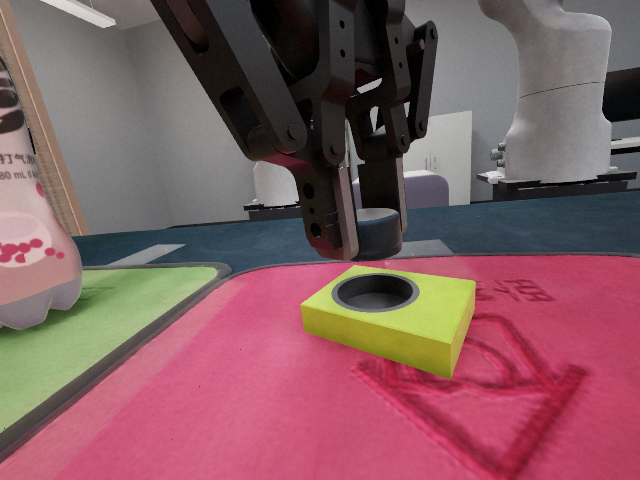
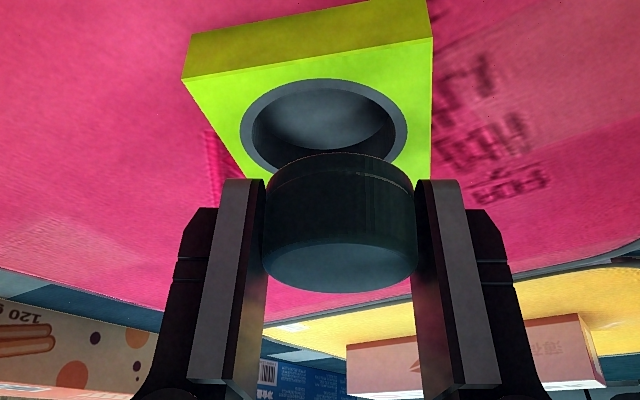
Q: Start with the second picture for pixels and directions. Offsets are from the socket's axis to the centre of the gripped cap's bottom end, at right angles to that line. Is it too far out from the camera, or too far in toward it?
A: Too far in toward the camera, 4.5 mm.

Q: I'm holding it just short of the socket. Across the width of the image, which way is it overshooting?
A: To the right.
